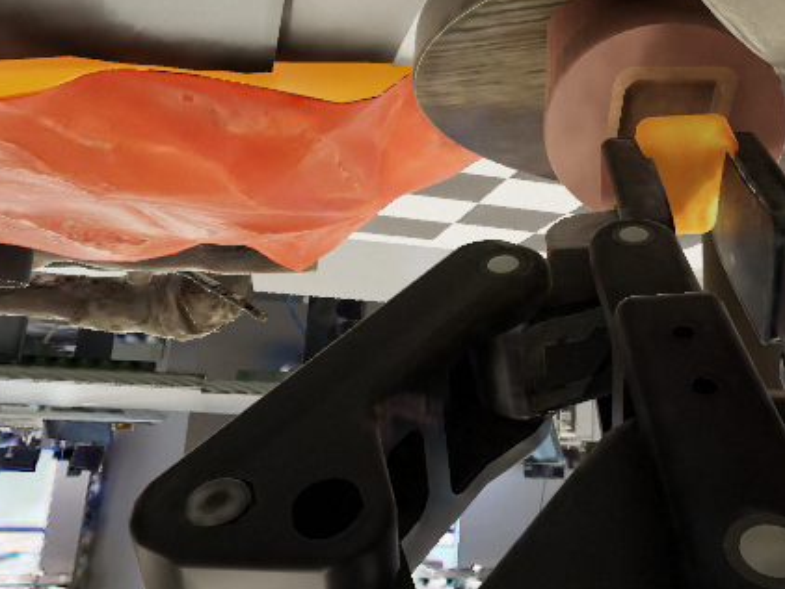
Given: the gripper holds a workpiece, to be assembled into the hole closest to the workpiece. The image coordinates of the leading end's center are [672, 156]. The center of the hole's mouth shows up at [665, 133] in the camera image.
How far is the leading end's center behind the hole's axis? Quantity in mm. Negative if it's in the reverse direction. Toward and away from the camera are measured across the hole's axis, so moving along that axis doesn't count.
-0.4
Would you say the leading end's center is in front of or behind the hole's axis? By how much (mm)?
In front, 0.4 mm
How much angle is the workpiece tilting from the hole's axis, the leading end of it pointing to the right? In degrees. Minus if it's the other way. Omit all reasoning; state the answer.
-3.9
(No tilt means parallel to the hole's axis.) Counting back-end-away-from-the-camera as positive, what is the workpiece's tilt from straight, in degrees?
5.2 degrees
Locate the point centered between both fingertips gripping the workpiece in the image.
[672, 185]
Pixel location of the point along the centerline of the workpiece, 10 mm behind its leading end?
[681, 190]
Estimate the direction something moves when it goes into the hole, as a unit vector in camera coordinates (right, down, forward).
[0.04, -0.54, 0.84]
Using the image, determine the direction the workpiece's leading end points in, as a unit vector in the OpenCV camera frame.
[-0.04, -0.60, 0.80]
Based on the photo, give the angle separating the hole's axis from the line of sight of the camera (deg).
31.6°
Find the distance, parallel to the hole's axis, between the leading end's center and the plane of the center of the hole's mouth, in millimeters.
9.2 mm
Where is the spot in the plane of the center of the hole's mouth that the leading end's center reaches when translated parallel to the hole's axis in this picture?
[668, 131]
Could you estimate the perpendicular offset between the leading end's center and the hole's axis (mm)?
0.7 mm
